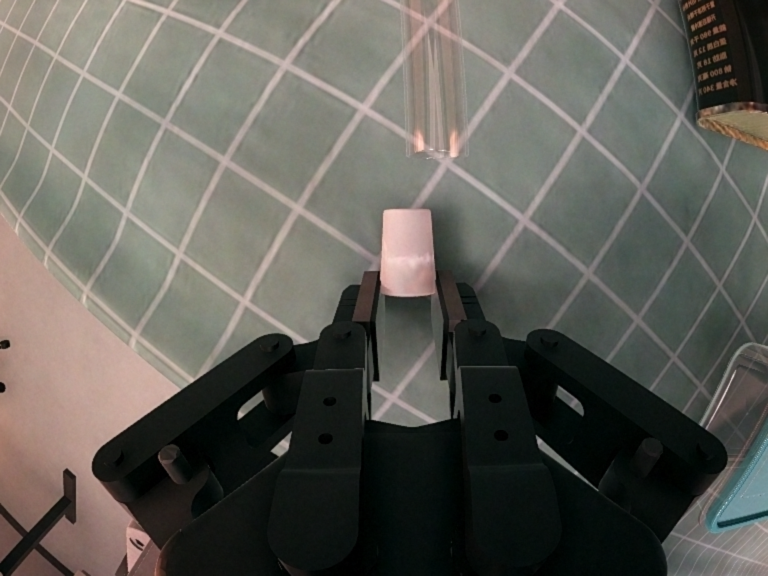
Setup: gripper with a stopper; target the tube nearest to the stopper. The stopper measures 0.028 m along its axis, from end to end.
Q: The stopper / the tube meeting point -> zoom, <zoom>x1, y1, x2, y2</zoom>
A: <zoom>280, 80, 490, 290</zoom>
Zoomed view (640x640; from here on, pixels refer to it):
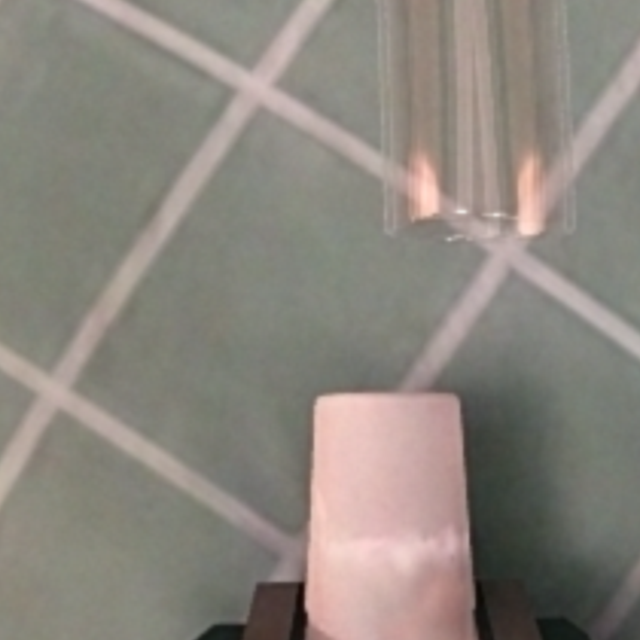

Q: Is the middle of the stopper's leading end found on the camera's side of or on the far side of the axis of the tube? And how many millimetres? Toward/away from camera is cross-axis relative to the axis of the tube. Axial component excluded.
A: Can't tell exactly from this view: probably between 2.0 mm to the far side and 13.0 mm to the far side. A closer look or another angle would help.

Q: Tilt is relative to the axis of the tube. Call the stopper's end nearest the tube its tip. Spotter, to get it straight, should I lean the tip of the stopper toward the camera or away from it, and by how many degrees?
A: Toward the camera, 3.9°

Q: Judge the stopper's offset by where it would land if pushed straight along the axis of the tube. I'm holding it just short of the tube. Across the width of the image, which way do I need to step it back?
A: To the right.

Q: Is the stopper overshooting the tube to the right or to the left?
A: left
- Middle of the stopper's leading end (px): (387, 395)
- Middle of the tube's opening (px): (480, 231)
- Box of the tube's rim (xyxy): [392, 220, 566, 241]
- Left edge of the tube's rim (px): (392, 232)
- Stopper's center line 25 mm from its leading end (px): (390, 618)
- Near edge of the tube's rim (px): (483, 220)
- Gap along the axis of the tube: 17.3 mm
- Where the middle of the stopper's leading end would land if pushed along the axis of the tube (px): (383, 240)
